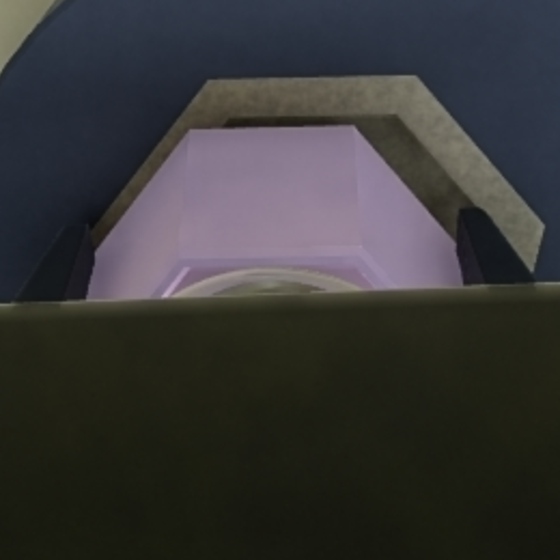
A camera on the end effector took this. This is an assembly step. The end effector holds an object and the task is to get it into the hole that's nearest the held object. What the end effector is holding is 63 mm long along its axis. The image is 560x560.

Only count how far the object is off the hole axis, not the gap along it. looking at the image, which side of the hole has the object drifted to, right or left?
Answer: left

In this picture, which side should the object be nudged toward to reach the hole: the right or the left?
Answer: It should be nudged toward the right.
